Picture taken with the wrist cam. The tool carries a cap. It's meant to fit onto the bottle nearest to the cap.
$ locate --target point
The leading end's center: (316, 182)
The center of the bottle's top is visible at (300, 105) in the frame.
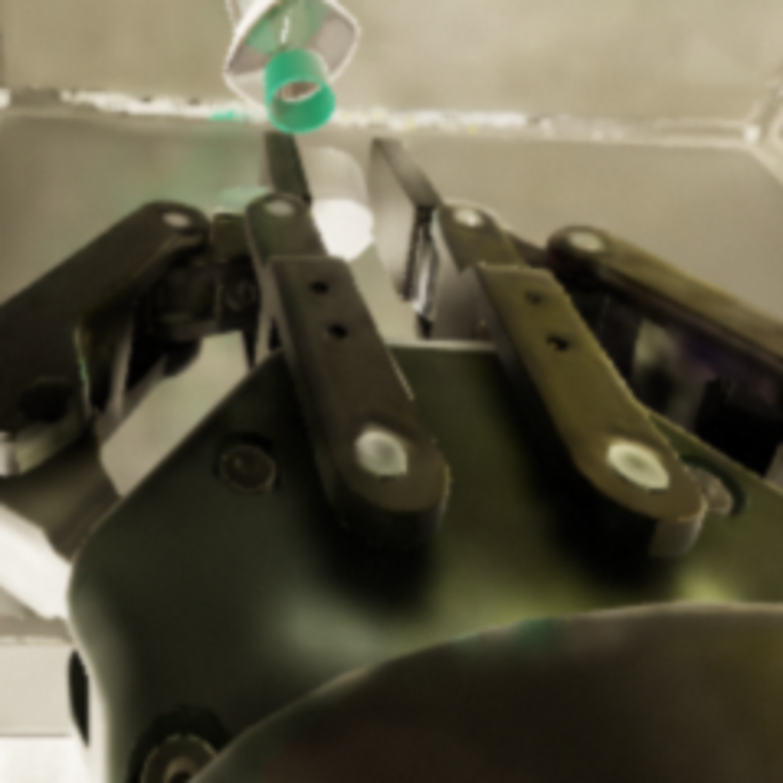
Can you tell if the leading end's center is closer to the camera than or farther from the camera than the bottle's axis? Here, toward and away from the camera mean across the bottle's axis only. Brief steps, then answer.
Leading end at (316, 182), bottle at (300, 105)
Gap along the axis ≈ 29.5 mm
Pushed straight on, it lands at (303, 114)
Its miss has a component of 8.6 px farther from the camera
Scale that way ≈ 2.71 px/mm
Offset = 8.6 / 2.71 = 3.2 mm
Answer: farther
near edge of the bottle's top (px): (294, 77)
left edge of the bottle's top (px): (266, 112)
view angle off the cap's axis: 44°
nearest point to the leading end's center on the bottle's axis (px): (313, 173)
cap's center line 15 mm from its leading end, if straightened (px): (324, 224)
